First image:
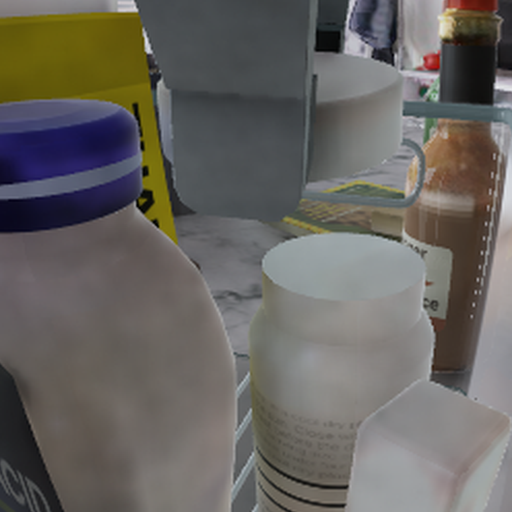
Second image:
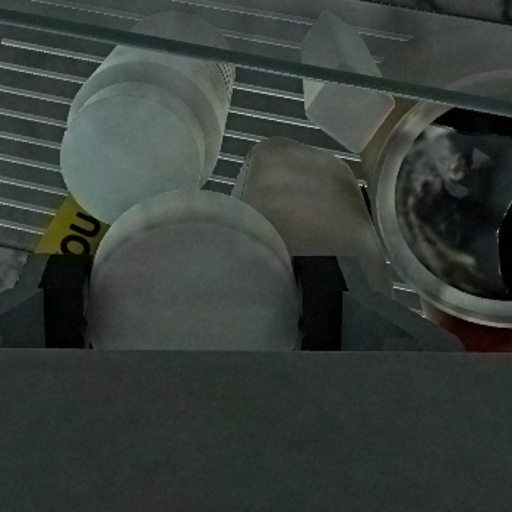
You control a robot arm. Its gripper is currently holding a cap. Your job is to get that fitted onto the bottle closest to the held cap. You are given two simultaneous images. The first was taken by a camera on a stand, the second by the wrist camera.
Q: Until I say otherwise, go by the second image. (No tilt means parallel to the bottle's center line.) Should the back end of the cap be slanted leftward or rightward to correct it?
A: It should be slanted leftward.
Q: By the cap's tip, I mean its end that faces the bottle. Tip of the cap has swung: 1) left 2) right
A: 1
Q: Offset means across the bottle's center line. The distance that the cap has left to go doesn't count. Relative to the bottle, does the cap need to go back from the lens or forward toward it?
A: Forward toward the lens, 4.2 mm.
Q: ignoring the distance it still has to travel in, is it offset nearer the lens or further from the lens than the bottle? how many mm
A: further from the lens, 4.2 mm
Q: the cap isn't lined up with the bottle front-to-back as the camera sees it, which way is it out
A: back, away from the camera
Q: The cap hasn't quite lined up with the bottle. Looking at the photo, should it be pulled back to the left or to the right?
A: It should be pulled back to the left.
